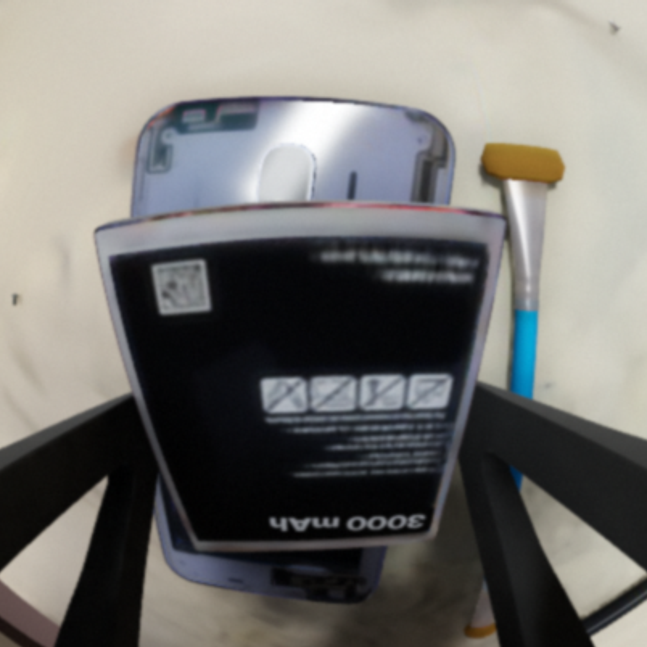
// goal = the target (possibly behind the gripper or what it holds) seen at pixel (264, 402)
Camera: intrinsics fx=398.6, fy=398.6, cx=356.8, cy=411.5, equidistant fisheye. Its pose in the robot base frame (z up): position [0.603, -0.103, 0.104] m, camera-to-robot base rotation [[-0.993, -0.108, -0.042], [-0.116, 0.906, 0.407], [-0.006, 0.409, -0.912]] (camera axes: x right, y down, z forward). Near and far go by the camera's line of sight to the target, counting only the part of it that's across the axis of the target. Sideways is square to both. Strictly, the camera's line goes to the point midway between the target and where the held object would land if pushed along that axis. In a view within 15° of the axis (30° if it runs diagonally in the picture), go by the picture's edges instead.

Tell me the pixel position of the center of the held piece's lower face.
(304, 414)
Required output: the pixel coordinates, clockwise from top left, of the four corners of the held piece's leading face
(105, 221), (496, 210), (430, 526), (198, 536)
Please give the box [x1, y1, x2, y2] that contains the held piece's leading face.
[105, 210, 496, 536]
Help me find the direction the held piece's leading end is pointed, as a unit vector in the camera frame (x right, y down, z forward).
[-0.10, -0.60, 0.79]
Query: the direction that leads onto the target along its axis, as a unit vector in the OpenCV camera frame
[0.01, -0.41, 0.91]
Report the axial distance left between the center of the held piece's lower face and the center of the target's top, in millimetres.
23.8
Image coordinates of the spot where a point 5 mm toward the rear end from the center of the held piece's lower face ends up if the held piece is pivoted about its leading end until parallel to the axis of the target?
(301, 425)
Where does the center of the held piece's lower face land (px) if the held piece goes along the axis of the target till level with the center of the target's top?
(317, 374)
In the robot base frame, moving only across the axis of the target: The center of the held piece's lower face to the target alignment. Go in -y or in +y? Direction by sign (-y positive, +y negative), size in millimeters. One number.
-9.1
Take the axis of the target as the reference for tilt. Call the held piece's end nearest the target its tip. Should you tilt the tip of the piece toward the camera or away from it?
away
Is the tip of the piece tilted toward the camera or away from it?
toward
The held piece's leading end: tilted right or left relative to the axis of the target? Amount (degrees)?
11 deg left
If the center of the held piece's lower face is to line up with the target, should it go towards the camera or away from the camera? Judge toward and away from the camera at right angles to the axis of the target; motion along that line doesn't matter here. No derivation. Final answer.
away
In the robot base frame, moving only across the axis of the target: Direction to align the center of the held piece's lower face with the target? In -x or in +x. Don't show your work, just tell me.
+x
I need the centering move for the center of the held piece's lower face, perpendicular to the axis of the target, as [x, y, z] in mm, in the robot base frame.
[13.1, 9.1, 0.0]
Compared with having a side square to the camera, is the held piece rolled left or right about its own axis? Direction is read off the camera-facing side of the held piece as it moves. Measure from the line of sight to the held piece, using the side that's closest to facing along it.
left
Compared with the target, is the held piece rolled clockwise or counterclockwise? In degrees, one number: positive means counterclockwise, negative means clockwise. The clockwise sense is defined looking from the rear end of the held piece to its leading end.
5
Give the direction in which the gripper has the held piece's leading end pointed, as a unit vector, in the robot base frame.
[0.13, -0.21, -0.97]
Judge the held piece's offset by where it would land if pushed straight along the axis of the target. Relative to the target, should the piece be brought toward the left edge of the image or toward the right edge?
It should be brought toward the left edge.
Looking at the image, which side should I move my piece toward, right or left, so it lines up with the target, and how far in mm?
Left, 9.2 mm
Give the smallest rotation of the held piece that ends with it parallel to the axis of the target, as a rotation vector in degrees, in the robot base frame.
[12, 8, 0]
